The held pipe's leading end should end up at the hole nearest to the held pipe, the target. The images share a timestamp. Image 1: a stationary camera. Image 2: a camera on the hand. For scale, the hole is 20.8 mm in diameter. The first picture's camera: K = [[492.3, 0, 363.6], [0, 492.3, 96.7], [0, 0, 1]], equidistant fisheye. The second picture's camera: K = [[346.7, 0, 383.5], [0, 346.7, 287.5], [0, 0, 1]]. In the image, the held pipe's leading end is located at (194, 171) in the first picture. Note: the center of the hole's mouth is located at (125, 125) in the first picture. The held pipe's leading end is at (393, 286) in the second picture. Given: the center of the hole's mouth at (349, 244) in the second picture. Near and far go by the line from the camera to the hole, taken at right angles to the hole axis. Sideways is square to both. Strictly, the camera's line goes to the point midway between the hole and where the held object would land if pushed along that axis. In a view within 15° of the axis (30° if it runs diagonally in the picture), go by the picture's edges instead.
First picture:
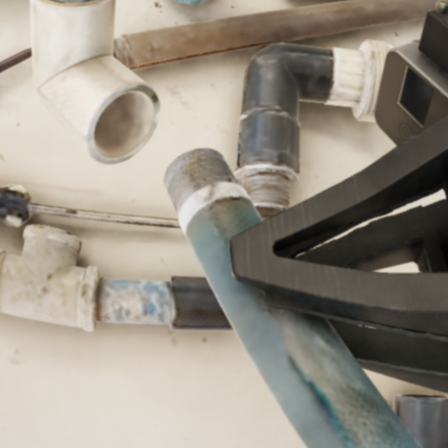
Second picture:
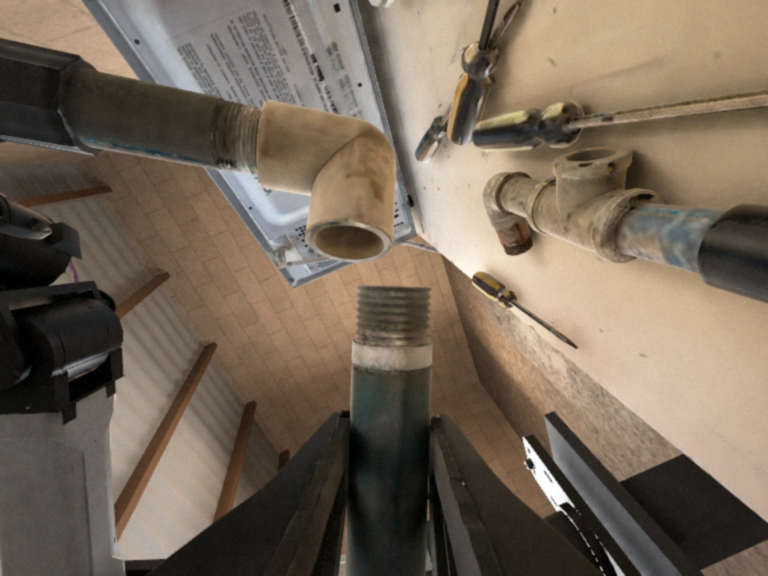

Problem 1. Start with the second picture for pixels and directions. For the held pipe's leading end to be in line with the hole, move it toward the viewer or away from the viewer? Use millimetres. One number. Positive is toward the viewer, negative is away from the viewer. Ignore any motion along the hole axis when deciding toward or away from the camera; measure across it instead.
-11
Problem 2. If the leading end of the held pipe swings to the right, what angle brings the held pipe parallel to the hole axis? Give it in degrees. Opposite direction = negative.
2.1
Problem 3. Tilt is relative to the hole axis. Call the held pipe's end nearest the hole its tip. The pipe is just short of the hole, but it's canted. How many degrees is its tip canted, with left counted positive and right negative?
+2.1°
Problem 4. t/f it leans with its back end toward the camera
false
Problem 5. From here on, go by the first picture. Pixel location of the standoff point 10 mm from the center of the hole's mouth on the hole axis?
(145, 143)
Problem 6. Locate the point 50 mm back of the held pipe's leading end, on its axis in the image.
(271, 311)
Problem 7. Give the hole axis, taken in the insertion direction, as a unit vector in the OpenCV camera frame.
[-0.82, -0.46, 0.35]
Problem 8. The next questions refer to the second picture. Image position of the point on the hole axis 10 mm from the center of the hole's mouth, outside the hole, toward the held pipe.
(346, 273)
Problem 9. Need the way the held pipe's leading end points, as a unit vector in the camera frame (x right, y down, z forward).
[0.03, -1.00, 0.01]
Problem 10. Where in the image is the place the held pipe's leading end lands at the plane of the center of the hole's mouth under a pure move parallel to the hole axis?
(396, 228)
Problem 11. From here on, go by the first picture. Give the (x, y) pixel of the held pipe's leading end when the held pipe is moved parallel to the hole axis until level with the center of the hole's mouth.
(158, 142)
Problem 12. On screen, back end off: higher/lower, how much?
Lower, 19.1°
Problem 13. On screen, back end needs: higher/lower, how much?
Higher, 19.1°
